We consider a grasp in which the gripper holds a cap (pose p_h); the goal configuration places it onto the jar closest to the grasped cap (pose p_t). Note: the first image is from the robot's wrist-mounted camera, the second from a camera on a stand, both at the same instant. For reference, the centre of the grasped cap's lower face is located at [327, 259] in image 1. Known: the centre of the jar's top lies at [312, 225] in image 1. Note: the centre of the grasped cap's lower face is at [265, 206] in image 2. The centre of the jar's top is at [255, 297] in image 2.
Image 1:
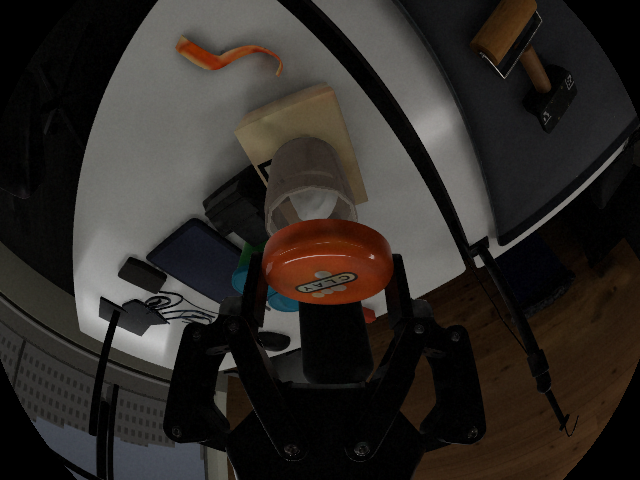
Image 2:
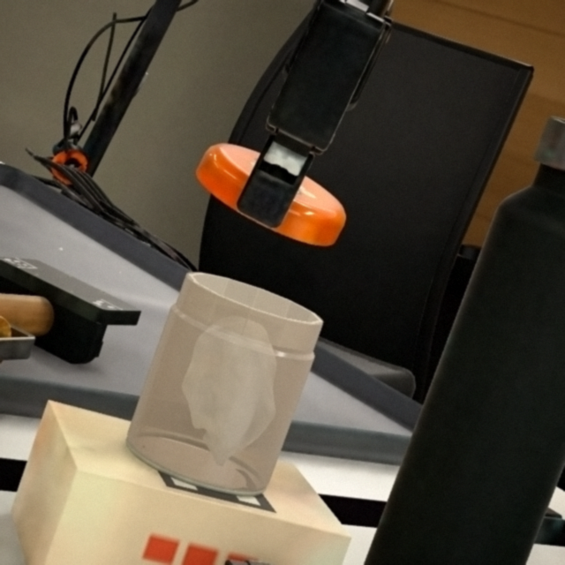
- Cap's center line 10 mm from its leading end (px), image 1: [327, 275]
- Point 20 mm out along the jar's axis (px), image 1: [314, 245]
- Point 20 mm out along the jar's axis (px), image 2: [270, 257]
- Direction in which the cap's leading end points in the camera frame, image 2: [-0.45, 0.85, 0.26]
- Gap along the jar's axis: 40.6 mm
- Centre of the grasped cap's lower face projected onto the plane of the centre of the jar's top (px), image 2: [236, 288]
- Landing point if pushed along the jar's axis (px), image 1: [320, 214]
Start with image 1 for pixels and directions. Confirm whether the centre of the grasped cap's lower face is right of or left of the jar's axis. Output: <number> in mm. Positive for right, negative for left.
6.9
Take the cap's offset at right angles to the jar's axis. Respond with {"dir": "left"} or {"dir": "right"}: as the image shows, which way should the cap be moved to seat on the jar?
{"dir": "left"}
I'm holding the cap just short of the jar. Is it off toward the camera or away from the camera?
It's off toward the camera.
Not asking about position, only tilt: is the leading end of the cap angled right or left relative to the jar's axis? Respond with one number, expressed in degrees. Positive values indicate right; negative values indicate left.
8
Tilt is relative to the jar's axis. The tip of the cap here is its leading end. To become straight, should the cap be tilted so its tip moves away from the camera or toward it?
It should be tilted so its tip moves away from the camera.
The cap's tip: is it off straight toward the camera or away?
Toward, by 8°.
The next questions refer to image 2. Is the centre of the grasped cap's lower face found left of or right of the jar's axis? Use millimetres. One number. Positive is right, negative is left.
-9.6
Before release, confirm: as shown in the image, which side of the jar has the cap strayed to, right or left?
Left
